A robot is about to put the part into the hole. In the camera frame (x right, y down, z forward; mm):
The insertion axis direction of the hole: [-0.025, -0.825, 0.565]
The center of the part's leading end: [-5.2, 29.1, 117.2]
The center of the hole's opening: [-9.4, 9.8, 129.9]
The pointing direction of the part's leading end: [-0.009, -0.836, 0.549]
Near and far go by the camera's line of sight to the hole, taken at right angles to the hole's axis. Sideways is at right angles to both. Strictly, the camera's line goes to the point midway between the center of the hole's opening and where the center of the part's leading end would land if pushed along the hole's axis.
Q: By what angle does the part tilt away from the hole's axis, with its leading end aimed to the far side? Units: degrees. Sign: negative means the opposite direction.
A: -1

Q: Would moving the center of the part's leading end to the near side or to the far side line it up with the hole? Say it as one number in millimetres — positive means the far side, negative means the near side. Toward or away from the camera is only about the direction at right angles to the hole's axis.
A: -0.2

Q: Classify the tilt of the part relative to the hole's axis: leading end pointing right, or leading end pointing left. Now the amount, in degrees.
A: Right, 1°

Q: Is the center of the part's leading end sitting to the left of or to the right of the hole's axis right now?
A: Right
